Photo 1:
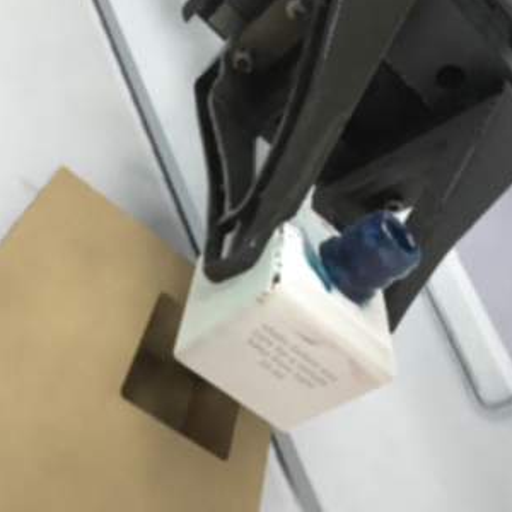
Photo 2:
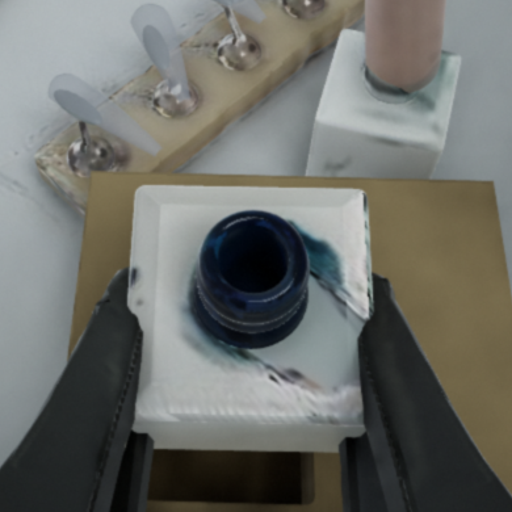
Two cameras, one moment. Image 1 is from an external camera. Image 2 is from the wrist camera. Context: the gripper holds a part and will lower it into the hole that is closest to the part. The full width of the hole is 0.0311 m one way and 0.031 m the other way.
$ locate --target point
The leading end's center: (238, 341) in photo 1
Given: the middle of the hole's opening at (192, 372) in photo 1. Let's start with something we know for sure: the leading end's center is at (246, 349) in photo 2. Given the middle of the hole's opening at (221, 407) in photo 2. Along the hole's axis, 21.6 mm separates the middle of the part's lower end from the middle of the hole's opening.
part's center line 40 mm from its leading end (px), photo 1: (395, 238)
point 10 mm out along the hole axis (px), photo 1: (218, 358)
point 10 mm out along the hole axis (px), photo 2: (221, 389)
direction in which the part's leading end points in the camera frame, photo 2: [0.00, 0.40, 0.91]
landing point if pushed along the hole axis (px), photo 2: (242, 392)
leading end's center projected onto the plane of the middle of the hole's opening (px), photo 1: (178, 374)

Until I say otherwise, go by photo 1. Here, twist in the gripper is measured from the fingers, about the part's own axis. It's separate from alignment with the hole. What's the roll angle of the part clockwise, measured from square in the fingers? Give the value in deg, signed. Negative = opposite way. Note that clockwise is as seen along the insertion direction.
0

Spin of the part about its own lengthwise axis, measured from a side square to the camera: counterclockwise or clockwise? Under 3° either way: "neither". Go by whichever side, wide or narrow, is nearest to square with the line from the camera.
counterclockwise

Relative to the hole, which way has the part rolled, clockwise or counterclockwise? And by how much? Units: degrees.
0°

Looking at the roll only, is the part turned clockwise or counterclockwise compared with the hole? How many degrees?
0°

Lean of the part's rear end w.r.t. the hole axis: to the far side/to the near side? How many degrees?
far side, 5°

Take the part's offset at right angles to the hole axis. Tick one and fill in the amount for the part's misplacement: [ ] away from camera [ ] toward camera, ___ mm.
Toward camera, 4.3 mm

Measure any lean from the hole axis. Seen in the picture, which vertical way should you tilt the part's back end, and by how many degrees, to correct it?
Down, 4°

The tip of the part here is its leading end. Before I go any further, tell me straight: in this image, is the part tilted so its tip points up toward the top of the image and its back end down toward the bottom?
No

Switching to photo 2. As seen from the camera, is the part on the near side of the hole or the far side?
far

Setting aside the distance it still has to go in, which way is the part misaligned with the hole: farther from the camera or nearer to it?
Farther
